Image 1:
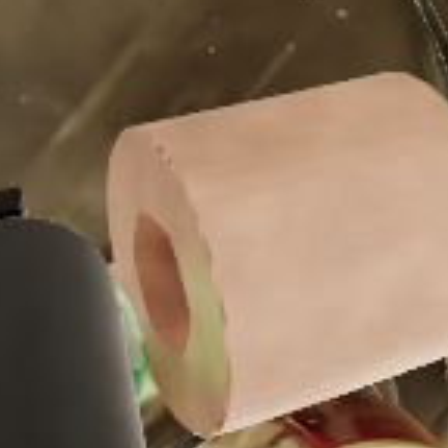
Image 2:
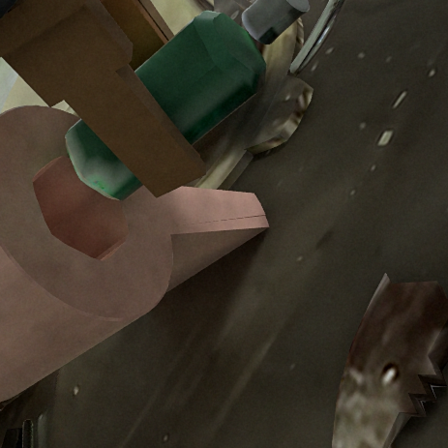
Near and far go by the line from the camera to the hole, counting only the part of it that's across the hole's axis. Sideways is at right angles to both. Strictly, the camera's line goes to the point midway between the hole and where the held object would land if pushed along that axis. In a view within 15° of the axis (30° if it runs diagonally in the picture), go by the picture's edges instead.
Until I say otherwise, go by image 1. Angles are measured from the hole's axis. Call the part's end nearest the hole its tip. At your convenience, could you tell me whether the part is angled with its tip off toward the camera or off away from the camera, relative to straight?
Toward

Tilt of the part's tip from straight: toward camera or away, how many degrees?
Toward, 4°

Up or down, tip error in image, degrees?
Up 3°

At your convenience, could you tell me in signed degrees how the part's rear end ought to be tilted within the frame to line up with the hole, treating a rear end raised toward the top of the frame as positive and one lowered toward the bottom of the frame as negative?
+3°

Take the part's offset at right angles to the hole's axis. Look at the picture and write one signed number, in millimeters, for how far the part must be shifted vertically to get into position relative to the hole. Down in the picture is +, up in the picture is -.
-8.1 mm

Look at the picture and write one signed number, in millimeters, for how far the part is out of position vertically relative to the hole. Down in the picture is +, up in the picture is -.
+8.1 mm
